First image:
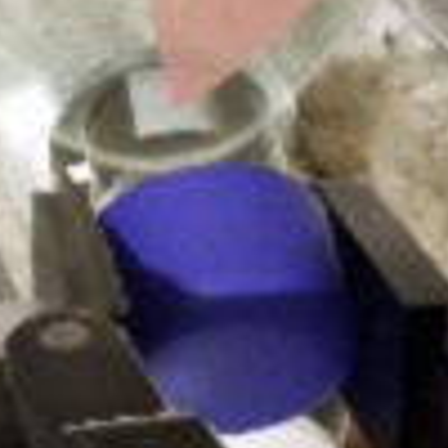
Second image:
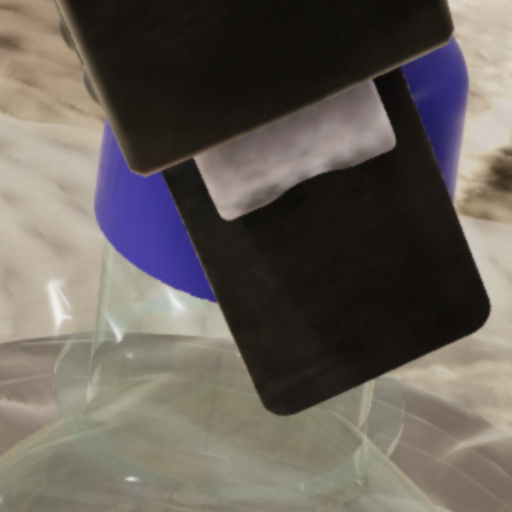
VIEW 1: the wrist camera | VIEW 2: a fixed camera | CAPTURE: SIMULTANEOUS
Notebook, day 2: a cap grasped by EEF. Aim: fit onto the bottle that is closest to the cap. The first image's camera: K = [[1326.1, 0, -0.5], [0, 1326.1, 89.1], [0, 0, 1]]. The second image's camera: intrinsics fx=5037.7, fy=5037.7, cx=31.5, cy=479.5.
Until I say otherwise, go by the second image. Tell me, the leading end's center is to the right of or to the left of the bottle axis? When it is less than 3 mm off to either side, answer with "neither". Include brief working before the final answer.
Leading end at [269, 223], bottle at [246, 260]
Gap along the axis ≈ 3.3 mm
Pushed straight on, it lands at [265, 255]
Its miss has a component of 18.2 px to the right
Scale that way ≈ 11.33 px/mm
Offset = 18.2 / 11.33 = 1.6 mm
So: neither

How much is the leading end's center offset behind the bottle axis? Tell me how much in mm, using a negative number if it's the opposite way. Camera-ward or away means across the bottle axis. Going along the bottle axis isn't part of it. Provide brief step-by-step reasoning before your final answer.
The second image: leading end at [269, 223], bottle at [246, 260]
The first image: leading end at [203, 244], bottle at [195, 215]
Let g be the gap along the axis, d the offset away from the second image's camera, and s the offset to the right in the second image
s ≈ 1.6 mm
In the second image it looks 3.5 mm out along the axis: 0.85 g + 0.52 d = 3.5
In the first image it looks 0.2 mm across the axis (right is positive): 0.84 d - 0.54 s = 0.2
Solving: g = 3.3 mm, d = 1.3 mm
So: +1.3

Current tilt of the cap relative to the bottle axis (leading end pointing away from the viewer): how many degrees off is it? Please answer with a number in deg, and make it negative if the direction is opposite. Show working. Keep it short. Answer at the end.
If it were straight, the cap would be seen about 59° from end-on
It's seen about 60° from end-on
Its back end leans 60 - 59 = 1° away from the viewer, so its leading end points toward the viewer
So: -1

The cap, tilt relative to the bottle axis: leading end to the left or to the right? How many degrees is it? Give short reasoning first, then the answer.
Leading end at [269, 223]
10 mm back along its center line: [284, 125]
If it were straight, that would be at [282, 125]
The difference has a component of 1.5 px to the right
At about 11.51 px/mm, that's 1.5 / 11.51 = 0.1 mm
Its back end leans asin(0.1 / 10) = 1° that way, so its leading end points to the left
So: 1° left
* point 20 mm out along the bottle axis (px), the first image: [222, 345]
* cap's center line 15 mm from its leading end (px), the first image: [225, 344]
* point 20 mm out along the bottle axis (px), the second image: [272, 63]
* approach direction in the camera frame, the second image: [-0.09, 0.82, 0.56]
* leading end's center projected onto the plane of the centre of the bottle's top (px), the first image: [199, 225]

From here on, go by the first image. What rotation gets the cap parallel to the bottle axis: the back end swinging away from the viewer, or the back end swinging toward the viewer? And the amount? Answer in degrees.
1° toward

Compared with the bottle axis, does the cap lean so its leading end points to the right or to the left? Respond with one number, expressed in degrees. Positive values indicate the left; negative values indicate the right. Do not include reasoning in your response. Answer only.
0

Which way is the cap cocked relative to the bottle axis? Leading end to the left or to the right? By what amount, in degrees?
0°
